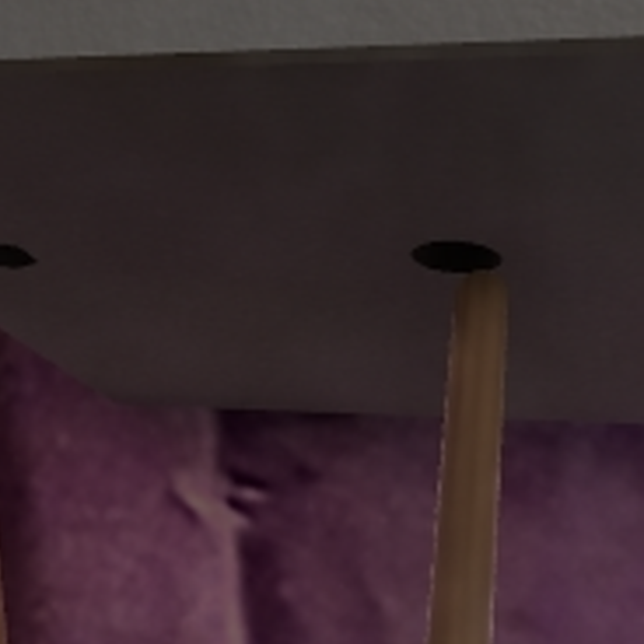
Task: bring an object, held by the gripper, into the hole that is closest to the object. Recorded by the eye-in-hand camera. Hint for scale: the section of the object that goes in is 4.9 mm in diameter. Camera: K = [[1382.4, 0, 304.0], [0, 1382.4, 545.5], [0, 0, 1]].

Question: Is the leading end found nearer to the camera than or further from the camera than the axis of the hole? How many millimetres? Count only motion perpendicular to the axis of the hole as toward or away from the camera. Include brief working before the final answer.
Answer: Leading end at [482, 274], hole at [456, 257]
Gap along the axis ≈ 1.9 mm
Pushed straight in, it lands at [484, 250]
Its miss has a component of 8.8 px nearer to the camera
Scale that way ≈ 4.52 px/mm
Offset = 8.8 / 4.52 = 1.9 mm
=> 1.9 mm nearer
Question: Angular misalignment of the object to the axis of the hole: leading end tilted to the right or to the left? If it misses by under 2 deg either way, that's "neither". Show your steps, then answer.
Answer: Leading end at [482, 274]
10 mm back along its center line: [474, 400]
If it were straight, that would be at [471, 399]
The difference has a component of 2.9 px to the right
At about 13.18 px/mm, that's 2.9 / 13.18 = 0.2 mm
Its back end leans asin(0.2 / 10) = 1° that way, so its leading end points to the left
=> neither
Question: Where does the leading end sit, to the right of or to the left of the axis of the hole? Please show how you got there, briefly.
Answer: Leading end at [482, 274], hole at [456, 257]
Gap along the axis ≈ 1.9 mm
Pushed straight in, it lands at [484, 250]
Its miss has a component of 27.7 px to the right
Scale that way ≈ 12.85 px/mm
Offset = 27.7 / 12.85 = 2.2 mm
=> Right
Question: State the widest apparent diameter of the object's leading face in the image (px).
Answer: 52
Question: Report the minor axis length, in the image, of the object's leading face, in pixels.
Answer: 17
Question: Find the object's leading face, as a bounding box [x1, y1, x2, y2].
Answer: [457, 265, 508, 282]
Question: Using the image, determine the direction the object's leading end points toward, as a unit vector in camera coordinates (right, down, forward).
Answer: [0.08, -0.99, 0.13]
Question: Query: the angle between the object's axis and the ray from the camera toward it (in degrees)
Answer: 71
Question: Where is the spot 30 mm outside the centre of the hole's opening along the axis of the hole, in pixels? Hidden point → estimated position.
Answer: [422, 634]
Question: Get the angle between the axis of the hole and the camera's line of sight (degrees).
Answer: 70
